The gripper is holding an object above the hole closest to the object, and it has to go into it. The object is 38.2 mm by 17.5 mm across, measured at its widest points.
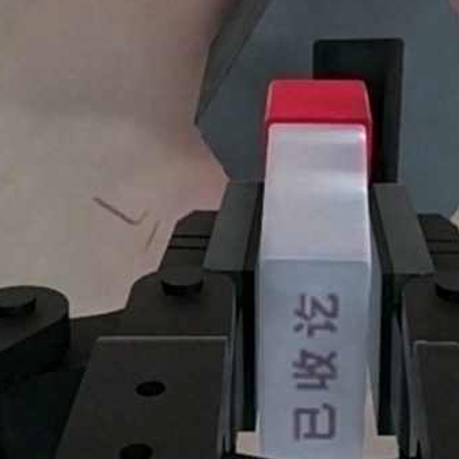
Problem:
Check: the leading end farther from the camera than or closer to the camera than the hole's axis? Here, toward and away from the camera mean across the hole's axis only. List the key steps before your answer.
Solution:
Leading end at (315, 175), hole at (355, 126)
Gap along the axis ≈ 22.9 mm
Pushed straight in, it lands at (311, 125)
Its miss has a component of 6.2 px closer to the camera
Scale that way ≈ 4.36 px/mm
Offset = 6.2 / 4.36 = 1.4 mm
Answer: Closer
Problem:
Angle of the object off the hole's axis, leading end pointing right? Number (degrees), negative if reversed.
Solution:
1
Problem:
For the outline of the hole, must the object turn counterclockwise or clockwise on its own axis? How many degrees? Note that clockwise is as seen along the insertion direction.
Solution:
1 deg counterclockwise
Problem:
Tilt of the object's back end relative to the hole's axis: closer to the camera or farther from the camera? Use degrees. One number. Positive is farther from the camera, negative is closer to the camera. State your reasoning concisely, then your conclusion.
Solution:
If it were straight, the object would be seen about 27° from end-on
It's seen about 23° from end-on
Its back end leans 27 - 23 = 4° closer to the camera, so its leading end points farther from the camera
Answer: -4
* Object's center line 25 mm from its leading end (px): (315, 236)
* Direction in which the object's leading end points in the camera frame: [0.05, -0.28, 0.96]
